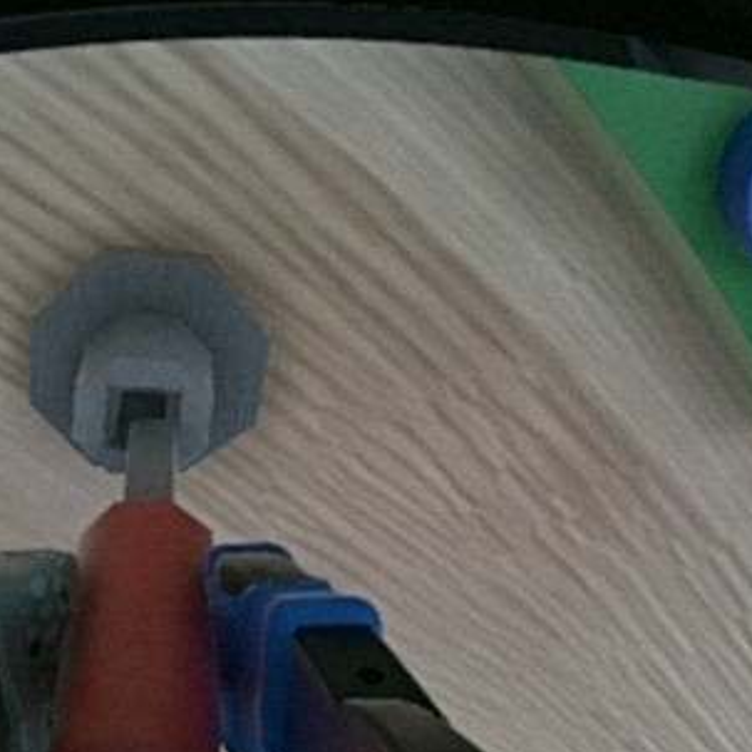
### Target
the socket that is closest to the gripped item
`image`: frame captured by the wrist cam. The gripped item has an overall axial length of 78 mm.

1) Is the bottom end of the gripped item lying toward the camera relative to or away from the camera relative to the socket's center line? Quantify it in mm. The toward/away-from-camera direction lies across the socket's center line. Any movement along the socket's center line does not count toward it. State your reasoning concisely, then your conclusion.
Leading end at (154, 434), socket at (141, 420)
Gap along the axis ≈ 2.0 mm
Pushed straight in, it lands at (155, 428)
Its miss has a component of 7.3 px away from the camera
Scale that way ≈ 4.93 px/mm
Offset = 7.3 / 4.93 = 1.5 mm
So: Away, 1.5 mm
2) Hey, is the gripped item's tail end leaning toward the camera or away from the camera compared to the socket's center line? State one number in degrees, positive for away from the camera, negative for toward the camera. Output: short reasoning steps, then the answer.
If it were straight, the gripped item would be seen about 30° from end-on
It's seen about 30° from end-on
Its tail end leans 30 - 30 = 0°
So: 0
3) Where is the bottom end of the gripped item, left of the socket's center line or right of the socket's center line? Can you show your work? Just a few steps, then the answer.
Leading end at (154, 434), socket at (141, 420)
Gap along the axis ≈ 2.0 mm
Pushed straight in, it lands at (155, 428)
Its miss has a component of 14.3 px right
Scale that way ≈ 5.68 px/mm
Offset = 14.3 / 5.68 = 2.5 mm
So: Right
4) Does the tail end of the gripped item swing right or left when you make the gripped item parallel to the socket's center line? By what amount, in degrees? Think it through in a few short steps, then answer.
Leading end at (154, 434)
50 mm back along its center line: (143, 625)
If it were straight, that would be at (142, 624)
The difference has a component of 1.6 px right
At about 7.64 px/mm, that's 1.6 / 7.64 = 0.2 mm
Its tail end leans asin(0.2 / 50) = 0° that way
So: 0°
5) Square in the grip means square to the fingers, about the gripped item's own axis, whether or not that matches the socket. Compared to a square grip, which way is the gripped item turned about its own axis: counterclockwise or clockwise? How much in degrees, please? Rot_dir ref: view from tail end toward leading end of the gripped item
Counterclockwise, 1°
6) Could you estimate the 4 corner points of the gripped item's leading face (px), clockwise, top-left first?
(132, 417), (174, 415), (176, 450), (136, 452)
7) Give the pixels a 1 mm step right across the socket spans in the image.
5.7
